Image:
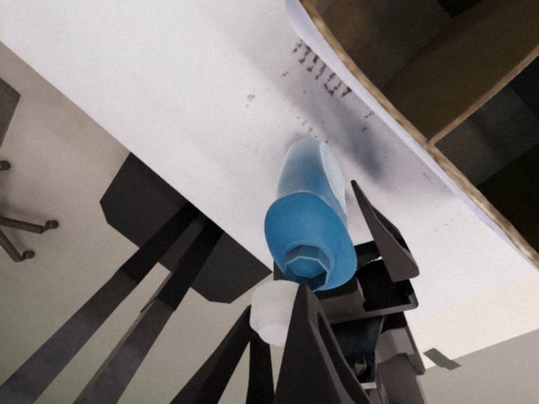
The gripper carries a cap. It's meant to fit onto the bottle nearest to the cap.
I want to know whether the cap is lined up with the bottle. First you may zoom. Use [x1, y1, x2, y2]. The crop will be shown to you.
[210, 240, 350, 380]
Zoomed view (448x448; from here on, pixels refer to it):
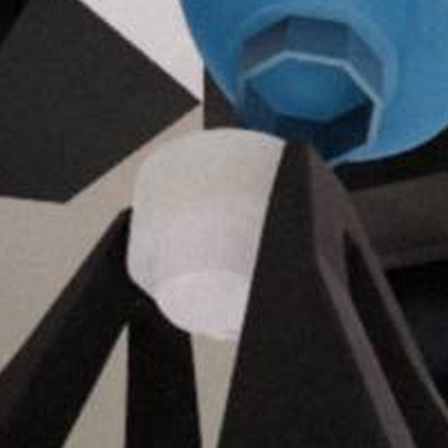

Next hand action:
Swing the cap's rear end 10° left and 7° toward the camera, pivoting on its leading end. Move the cap 11.5 mm right and 12.1 mm toward the camera. Then slide it straight on.
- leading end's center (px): [227, 189]
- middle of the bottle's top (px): [305, 112]
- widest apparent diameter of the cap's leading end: 184 px
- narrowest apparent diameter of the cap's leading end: 114 px
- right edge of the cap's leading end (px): [319, 192]
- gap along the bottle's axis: 8.6 mm
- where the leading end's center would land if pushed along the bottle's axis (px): [234, 153]
